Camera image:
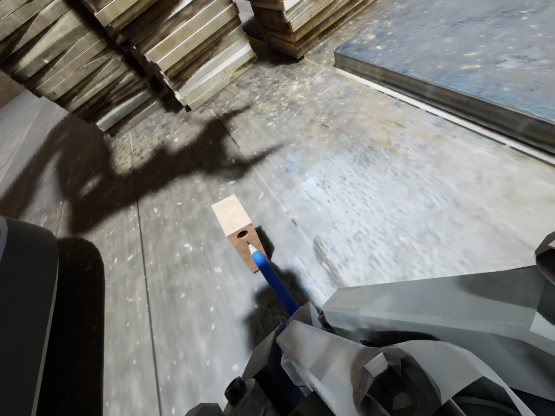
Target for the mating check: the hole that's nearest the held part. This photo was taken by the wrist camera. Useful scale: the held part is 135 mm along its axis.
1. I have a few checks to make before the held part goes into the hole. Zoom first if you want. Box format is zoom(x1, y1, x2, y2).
zoom(200, 200, 300, 300)
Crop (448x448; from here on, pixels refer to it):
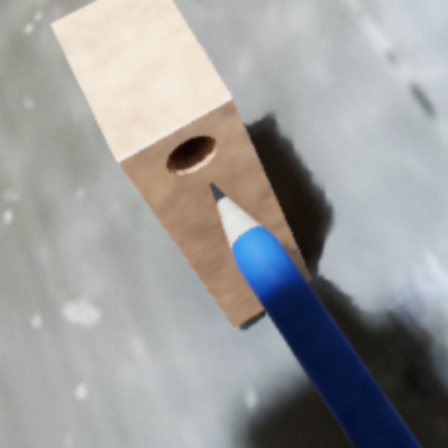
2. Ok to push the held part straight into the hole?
Not yet. Tilt the held part's rear end 4 deg left, pivoting on its leading end. Shift the held part 9.7 mm toward the camera. Then slide it straight in.
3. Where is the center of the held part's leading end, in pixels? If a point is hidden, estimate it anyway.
(210, 184)
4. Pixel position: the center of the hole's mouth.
(192, 155)
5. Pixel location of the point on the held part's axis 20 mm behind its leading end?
(275, 279)
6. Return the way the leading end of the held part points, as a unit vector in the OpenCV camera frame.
[-0.57, -0.63, 0.53]
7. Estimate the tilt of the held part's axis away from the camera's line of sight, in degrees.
60
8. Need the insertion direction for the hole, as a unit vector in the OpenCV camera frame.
[-0.50, -0.65, 0.57]
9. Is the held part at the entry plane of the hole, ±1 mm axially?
yes
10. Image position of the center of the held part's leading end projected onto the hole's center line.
(192, 156)
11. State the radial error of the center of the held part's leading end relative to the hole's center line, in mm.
9.7
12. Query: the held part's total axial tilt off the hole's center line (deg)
5
